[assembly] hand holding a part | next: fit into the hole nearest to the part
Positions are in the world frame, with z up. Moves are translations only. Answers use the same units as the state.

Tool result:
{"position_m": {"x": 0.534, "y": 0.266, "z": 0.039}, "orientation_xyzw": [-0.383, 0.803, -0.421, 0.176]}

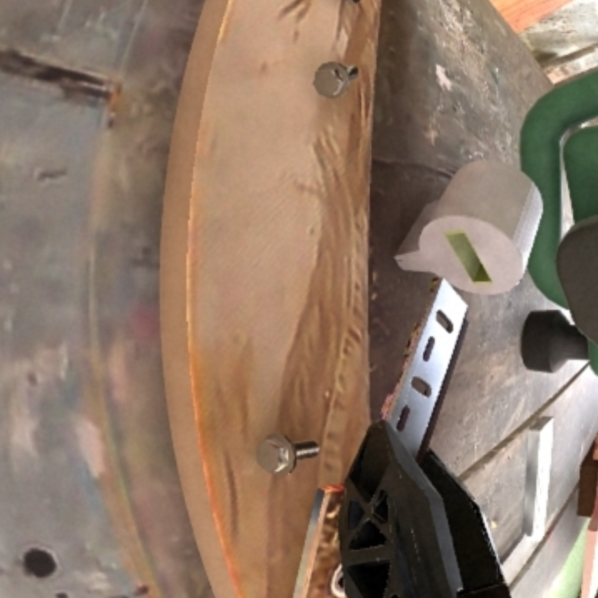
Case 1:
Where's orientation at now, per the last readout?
[-0.383, 0.803, -0.421, 0.176]
